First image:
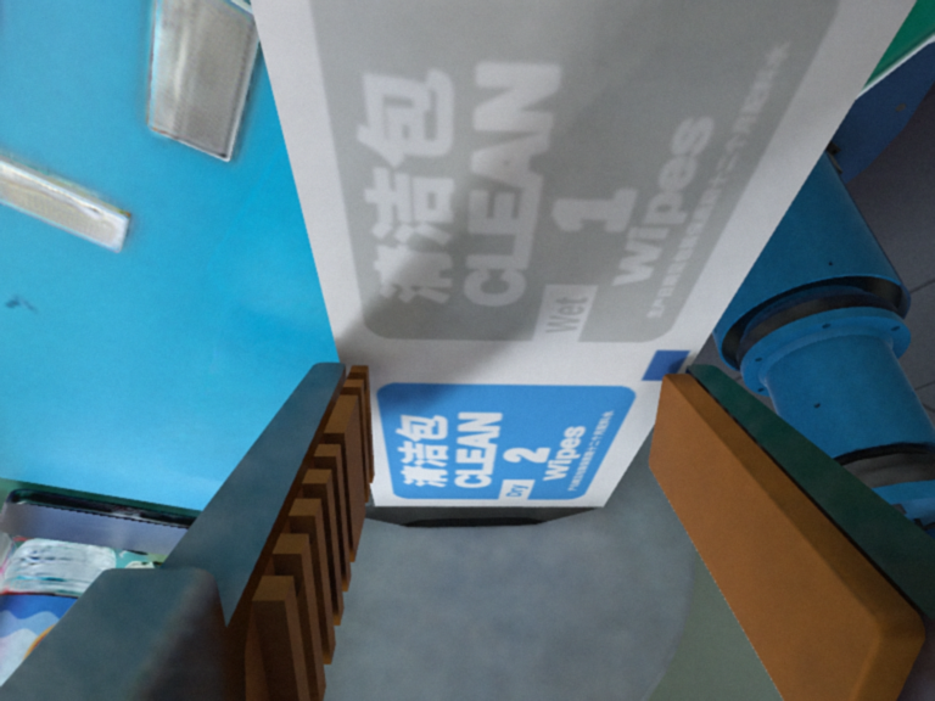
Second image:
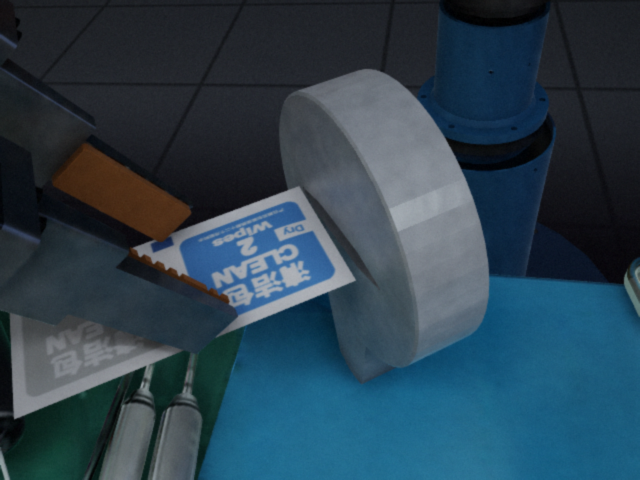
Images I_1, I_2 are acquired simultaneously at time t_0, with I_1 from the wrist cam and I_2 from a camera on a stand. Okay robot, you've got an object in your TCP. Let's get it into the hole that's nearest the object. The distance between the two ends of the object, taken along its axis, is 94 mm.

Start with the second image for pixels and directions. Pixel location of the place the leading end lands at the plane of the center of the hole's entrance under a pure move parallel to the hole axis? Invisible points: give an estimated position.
(332, 226)
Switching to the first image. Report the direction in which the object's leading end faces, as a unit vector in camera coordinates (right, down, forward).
[-0.04, 0.61, 0.79]
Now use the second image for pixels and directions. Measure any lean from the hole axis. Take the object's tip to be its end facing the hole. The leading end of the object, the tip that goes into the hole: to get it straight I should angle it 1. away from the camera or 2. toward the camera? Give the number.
1
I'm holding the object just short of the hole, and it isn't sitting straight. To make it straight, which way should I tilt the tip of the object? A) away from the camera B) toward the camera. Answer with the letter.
A
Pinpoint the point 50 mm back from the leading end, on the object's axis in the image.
(166, 291)
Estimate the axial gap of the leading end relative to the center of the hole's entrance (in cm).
0.25 cm
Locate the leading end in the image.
(325, 229)
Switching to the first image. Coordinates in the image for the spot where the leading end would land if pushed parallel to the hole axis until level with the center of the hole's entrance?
(490, 509)
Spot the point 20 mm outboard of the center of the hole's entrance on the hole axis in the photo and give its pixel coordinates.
(468, 471)
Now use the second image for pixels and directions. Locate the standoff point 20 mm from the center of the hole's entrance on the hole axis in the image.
(277, 259)
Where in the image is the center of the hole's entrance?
(338, 234)
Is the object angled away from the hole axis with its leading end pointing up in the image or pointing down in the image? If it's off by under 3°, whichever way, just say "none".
none
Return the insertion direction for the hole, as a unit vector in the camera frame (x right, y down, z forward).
[0.89, -0.37, 0.26]
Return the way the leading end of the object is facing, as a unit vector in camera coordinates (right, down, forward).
[0.92, -0.36, 0.17]
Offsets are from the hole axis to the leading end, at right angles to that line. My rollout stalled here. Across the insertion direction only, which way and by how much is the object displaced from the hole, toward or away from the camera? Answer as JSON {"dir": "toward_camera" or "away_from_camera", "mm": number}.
{"dir": "away_from_camera", "mm": 2.4}
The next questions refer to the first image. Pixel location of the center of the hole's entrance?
(471, 509)
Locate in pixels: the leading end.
(490, 505)
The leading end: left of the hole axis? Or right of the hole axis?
Right
